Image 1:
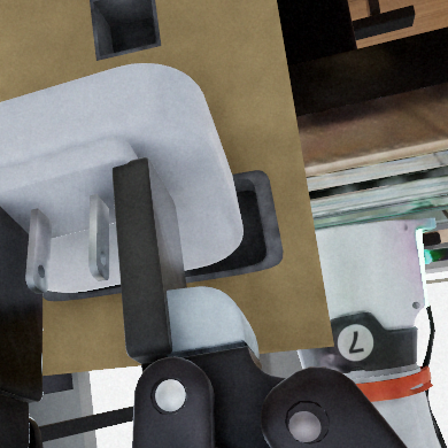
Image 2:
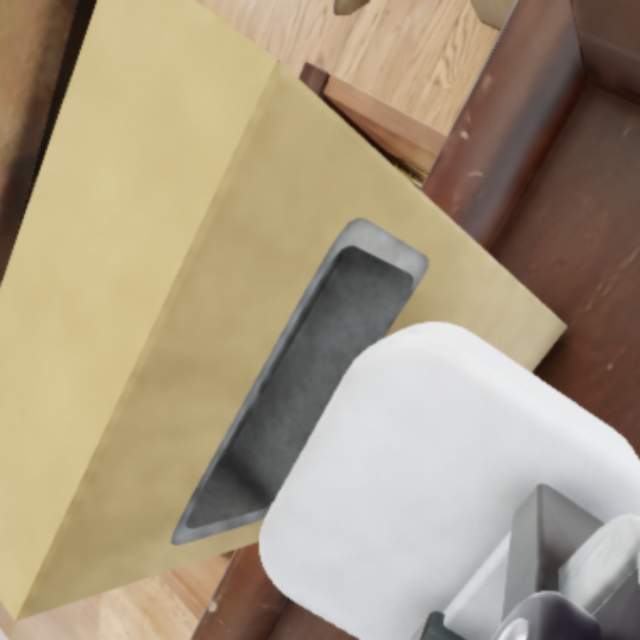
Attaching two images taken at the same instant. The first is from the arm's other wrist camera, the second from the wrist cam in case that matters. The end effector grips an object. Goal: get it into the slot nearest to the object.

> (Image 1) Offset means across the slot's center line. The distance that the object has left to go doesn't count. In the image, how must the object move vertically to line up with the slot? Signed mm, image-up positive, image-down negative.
+3.7 mm
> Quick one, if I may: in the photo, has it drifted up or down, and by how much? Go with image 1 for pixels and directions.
Down, 3.7 mm
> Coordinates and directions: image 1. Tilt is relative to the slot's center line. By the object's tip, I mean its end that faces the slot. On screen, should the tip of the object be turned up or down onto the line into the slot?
up
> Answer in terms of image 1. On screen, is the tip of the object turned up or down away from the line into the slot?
down
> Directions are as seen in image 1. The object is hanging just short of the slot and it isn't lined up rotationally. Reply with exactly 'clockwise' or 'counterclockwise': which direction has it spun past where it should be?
counterclockwise
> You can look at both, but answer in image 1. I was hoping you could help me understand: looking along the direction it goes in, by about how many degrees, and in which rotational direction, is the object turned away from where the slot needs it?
2° counterclockwise
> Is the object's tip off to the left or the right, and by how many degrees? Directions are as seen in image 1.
The right, 5°
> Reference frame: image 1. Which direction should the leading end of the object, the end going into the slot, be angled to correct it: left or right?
left
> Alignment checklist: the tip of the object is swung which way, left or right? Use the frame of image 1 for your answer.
right
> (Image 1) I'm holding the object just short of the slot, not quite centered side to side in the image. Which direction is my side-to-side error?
Leftward.
